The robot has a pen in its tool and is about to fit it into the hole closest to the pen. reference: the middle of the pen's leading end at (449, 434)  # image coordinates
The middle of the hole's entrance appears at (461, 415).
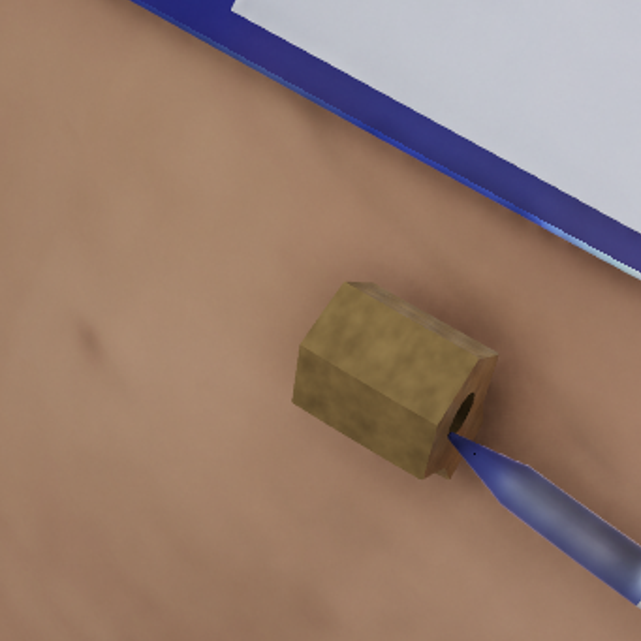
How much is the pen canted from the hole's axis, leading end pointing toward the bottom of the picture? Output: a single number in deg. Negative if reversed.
-9
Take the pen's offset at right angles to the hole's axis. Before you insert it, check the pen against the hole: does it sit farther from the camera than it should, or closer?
Closer
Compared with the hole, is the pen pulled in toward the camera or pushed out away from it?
Pulled in
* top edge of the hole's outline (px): (474, 392)
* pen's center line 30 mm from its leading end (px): (575, 530)
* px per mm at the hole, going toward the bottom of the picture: 5.1
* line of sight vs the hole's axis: 78 degrees
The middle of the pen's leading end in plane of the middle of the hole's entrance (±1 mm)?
yes
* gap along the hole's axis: 0.4 mm
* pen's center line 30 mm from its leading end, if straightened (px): (587, 509)
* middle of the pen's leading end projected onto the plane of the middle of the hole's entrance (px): (447, 433)
